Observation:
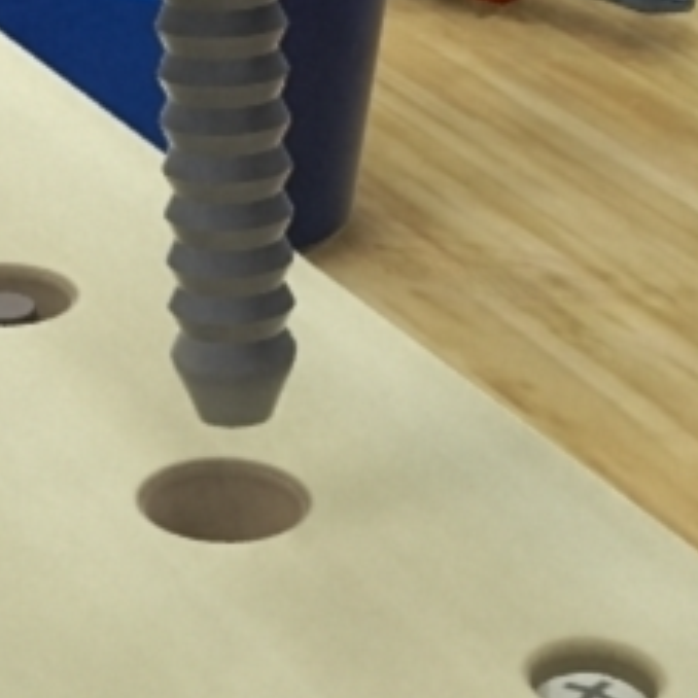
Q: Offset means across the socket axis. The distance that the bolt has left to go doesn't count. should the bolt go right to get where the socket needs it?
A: no

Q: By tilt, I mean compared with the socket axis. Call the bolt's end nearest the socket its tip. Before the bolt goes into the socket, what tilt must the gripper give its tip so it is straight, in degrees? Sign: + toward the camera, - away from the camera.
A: -6.1°

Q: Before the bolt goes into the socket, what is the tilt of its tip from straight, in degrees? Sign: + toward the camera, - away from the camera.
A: +6.1°

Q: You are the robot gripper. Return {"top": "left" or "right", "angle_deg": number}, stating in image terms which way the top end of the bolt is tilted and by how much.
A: {"top": "left", "angle_deg": 4.0}

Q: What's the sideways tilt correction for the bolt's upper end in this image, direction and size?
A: Right, 4.0°

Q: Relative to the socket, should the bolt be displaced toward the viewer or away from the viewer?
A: Away from the viewer

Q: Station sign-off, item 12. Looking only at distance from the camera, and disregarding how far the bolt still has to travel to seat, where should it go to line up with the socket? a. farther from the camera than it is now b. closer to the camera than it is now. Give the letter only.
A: a
